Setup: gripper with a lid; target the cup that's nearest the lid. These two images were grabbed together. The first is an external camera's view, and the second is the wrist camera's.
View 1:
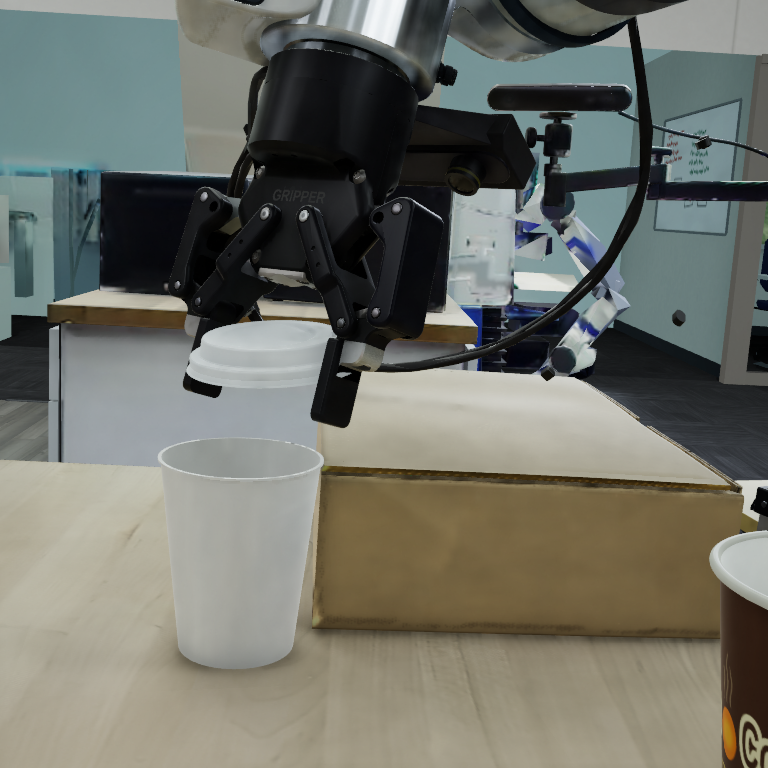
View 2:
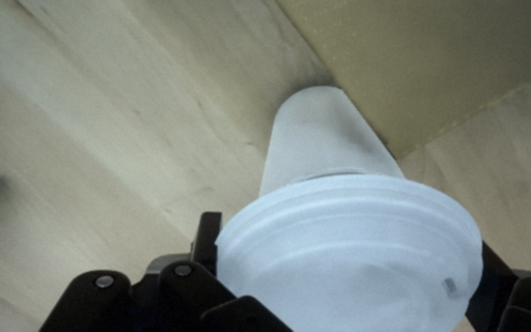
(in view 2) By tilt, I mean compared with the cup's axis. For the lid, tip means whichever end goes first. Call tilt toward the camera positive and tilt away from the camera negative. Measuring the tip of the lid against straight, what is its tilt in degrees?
+6°

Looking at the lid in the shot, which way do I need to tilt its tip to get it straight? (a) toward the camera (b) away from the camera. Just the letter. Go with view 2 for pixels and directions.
b

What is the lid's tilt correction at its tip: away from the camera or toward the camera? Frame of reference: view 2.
The tip needs 6° away from the camera.

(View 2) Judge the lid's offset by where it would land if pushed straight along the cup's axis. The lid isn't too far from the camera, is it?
No, it isn't.

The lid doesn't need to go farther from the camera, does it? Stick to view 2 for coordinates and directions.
Yes, it does.
